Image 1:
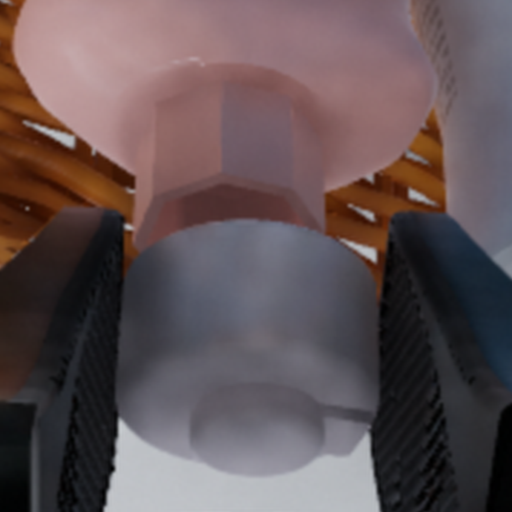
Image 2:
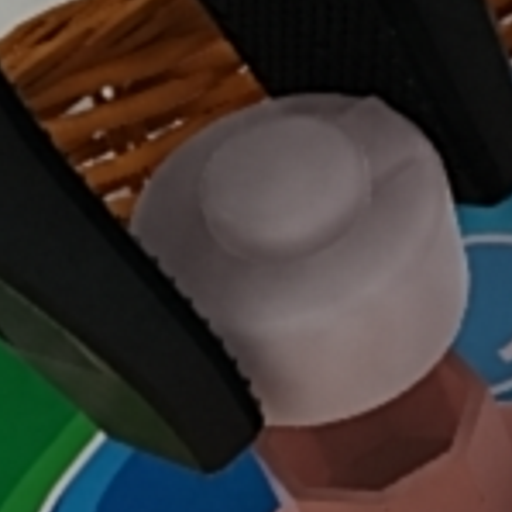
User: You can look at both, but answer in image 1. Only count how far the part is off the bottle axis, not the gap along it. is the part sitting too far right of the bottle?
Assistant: yes
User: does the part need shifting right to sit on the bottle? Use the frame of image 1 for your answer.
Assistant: no
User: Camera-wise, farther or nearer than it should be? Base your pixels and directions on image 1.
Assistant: Nearer
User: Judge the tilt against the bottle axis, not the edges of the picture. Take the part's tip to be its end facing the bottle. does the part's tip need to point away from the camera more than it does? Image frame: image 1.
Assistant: yes
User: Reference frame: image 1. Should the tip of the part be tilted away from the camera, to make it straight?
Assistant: Yes
